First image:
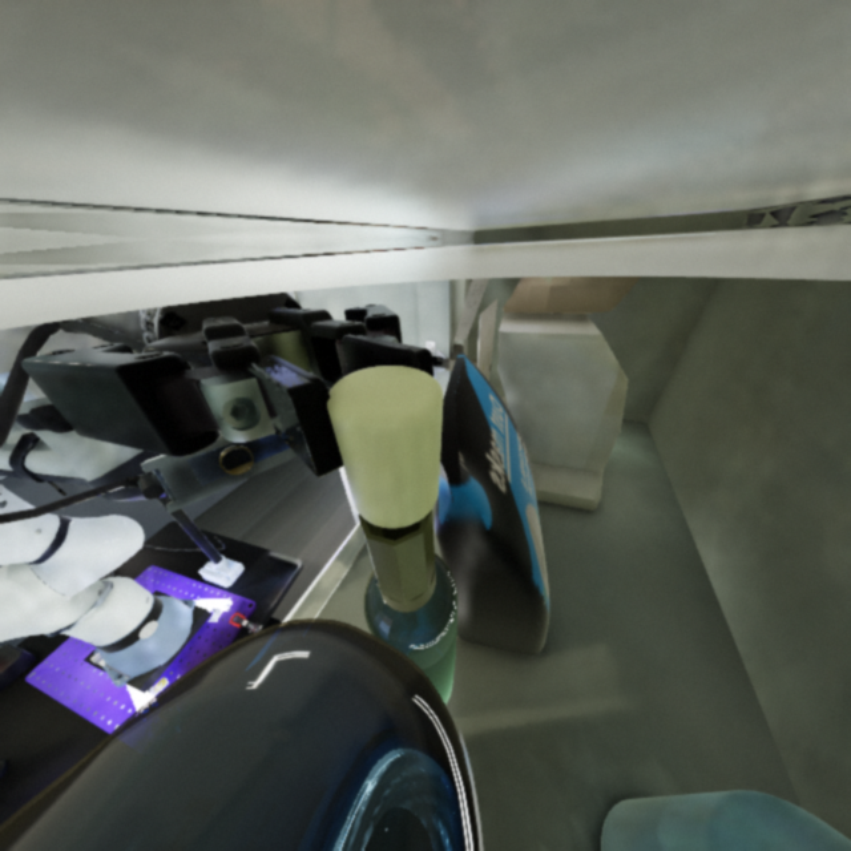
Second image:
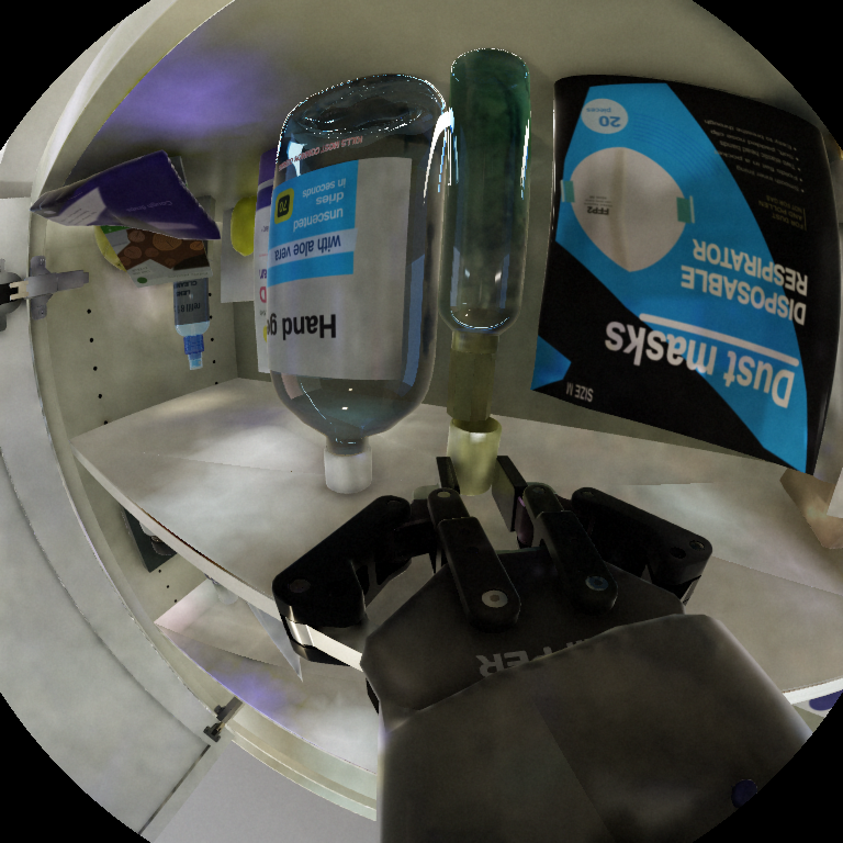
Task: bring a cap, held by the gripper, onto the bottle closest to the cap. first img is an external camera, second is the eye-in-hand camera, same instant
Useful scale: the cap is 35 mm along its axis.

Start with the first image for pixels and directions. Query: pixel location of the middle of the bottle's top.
(395, 511)

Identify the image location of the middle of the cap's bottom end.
(396, 491)

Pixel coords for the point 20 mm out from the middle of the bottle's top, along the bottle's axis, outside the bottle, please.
(385, 457)

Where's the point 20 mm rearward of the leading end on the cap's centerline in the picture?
(391, 438)

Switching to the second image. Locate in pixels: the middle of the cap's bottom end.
(476, 422)

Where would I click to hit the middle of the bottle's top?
(468, 414)

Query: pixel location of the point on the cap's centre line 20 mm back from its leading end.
(472, 459)

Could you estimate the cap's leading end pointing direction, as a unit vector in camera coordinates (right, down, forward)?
[0.03, -0.91, -0.42]

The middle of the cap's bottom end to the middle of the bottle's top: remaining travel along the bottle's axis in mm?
3.0 mm

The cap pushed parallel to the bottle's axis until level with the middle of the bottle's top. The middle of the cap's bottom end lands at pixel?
(476, 416)

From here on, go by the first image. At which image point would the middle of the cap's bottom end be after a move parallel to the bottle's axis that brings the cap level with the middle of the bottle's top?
(397, 498)

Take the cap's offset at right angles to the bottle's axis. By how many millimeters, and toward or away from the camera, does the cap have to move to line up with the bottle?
4.7 mm toward the camera.

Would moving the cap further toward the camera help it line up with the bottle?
Yes

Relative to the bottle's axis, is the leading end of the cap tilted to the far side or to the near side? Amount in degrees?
far side, 3.9°

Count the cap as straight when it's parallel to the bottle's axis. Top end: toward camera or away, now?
toward

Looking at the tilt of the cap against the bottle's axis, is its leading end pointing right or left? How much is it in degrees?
left, 2.6°

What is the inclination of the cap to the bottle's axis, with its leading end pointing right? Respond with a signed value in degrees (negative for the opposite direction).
-2.6
